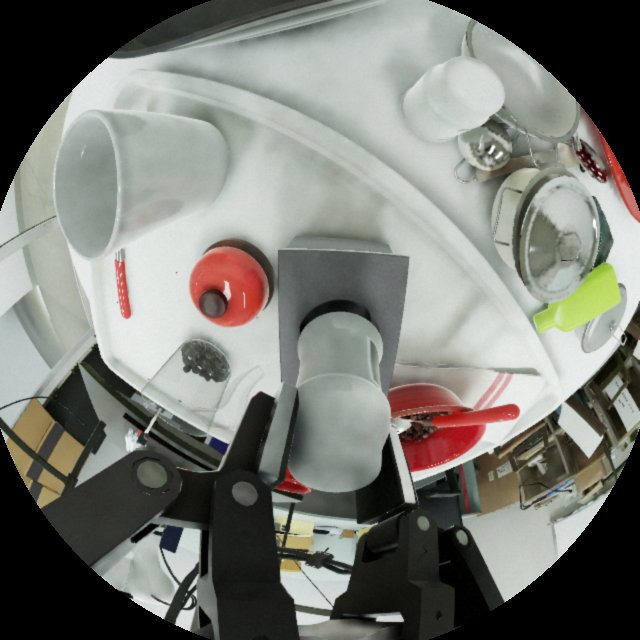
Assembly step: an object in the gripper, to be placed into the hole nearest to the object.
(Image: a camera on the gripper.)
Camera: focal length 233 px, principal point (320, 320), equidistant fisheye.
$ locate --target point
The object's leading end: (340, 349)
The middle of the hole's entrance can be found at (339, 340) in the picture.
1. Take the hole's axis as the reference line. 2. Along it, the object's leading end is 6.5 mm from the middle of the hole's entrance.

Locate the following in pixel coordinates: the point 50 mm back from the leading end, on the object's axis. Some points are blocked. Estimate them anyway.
(336, 426)

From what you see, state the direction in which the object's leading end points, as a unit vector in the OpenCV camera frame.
[0.09, -0.44, 0.89]

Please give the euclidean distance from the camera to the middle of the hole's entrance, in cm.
12.7 cm

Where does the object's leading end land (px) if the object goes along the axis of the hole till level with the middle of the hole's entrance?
(338, 344)

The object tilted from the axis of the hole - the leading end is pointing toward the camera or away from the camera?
toward

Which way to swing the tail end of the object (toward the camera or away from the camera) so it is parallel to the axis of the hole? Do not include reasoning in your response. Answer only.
toward

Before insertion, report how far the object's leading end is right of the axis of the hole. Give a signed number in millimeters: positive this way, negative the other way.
-0.6

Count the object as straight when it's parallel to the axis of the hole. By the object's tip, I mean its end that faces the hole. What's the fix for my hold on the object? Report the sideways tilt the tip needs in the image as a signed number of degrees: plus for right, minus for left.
-8°

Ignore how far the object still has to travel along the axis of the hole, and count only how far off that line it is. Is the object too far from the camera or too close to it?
Too far from the camera, by 2.2 mm.

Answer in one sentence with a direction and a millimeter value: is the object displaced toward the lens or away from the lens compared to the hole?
It is displaced 2.2 mm away from the lens.
